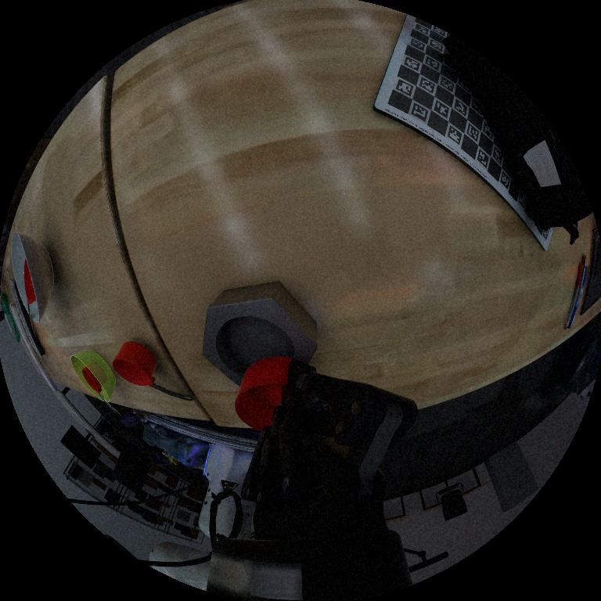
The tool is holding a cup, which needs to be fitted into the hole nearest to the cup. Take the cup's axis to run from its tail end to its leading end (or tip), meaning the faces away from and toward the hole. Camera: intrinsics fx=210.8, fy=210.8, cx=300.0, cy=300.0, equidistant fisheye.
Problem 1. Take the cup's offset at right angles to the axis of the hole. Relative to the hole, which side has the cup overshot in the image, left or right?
Right
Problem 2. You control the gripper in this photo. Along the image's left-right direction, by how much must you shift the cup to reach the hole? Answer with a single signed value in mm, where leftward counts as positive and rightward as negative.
+31 mm
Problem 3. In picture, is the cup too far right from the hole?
Yes
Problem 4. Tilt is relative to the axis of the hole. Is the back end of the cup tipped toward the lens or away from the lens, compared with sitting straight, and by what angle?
Toward the lens, 2°
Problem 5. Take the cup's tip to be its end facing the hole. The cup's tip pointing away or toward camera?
away
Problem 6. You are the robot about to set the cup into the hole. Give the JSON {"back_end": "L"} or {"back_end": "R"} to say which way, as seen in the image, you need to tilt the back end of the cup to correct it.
{"back_end": "L"}
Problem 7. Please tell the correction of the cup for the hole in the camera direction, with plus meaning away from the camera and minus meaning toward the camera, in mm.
-26 mm
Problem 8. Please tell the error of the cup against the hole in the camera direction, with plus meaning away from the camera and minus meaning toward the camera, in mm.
+26 mm
